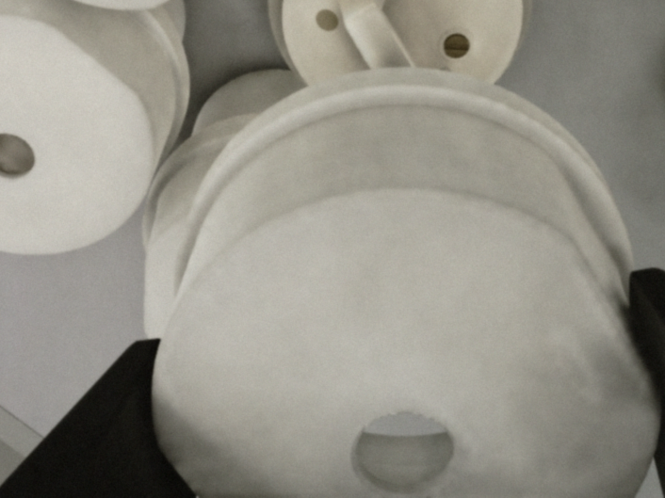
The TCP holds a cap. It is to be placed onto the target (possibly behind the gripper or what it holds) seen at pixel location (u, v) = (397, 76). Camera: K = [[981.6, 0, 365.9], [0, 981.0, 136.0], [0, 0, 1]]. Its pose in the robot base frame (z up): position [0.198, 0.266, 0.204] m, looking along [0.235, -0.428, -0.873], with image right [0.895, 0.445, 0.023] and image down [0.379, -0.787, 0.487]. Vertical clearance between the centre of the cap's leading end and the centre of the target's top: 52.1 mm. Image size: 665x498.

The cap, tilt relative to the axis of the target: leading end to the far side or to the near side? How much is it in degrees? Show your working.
If it were straight, the cap would be seen about 37° from end-on
It's seen about 29° from end-on
Its back end leans 37 - 29 = 8° to the near side, so its leading end points to the far side
Answer: Far side, 8°
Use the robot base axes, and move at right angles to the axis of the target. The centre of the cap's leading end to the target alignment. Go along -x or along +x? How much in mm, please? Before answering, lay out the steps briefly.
Move right ≈ 2.1 mm, along [0.84, 0.54, 0.00]
Move to the far side ≈ -0.2 mm, along [0.54, -0.84, 0.00]
x: 2.1 × 0.84 + -0.2 × 0.54 = 1.7 mm
Answer: +x, 1.7 mm
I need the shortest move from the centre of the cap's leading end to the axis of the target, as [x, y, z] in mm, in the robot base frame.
[1.6, 1.3, 0.0]
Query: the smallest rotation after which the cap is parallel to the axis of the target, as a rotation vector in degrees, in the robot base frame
[6, 6, 0]
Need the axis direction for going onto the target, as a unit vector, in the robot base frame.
[0.00, 0.00, -1.00]
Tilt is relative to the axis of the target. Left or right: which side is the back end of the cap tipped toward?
Left
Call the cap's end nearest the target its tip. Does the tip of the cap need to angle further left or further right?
Further left
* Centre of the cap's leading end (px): (402, 276)
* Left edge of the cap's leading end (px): (186, 294)
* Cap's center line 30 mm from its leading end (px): (404, 448)
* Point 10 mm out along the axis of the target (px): (400, 105)
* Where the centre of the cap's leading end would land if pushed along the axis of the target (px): (384, 78)
